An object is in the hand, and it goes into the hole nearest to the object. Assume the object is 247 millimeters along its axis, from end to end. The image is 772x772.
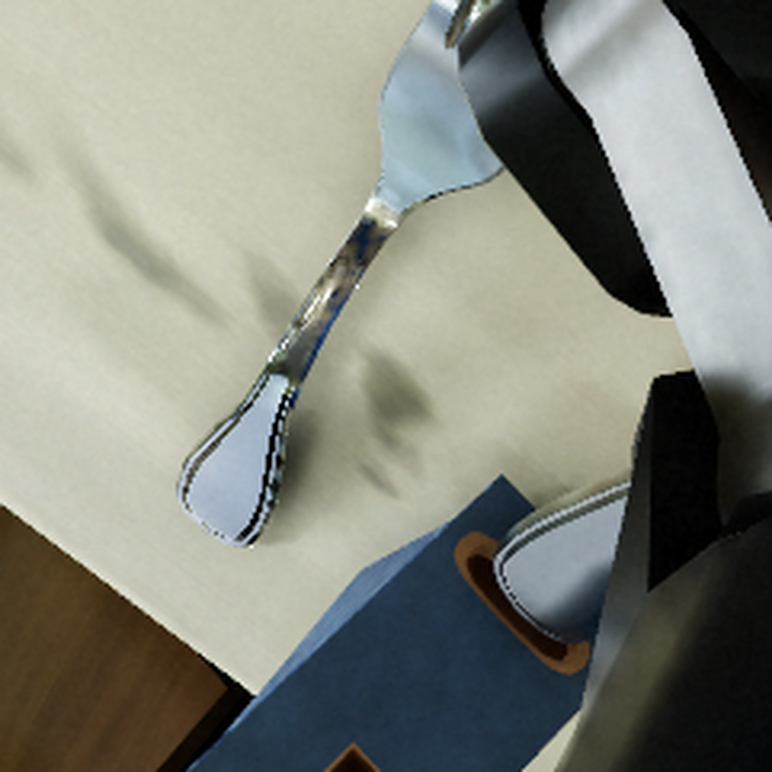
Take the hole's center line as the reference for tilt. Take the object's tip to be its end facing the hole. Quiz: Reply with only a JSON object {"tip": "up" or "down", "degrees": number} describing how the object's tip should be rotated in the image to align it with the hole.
{"tip": "up", "degrees": 12.0}

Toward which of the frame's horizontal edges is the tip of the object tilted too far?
Toward the bottom edge

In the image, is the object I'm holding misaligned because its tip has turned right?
No
